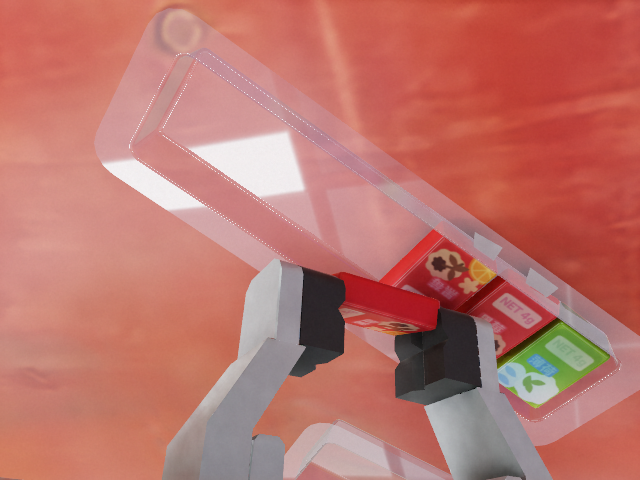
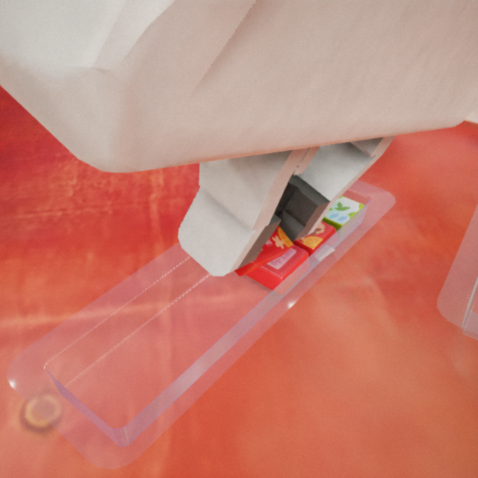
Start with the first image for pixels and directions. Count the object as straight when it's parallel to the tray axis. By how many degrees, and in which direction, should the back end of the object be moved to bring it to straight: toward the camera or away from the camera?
37°, toward the camera

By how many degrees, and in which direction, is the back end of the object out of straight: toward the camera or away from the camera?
37°, away from the camera

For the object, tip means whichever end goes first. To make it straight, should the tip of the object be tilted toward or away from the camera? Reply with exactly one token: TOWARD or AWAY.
AWAY

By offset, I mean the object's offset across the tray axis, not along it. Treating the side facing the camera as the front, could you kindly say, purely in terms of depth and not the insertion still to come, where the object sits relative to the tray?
Behind it
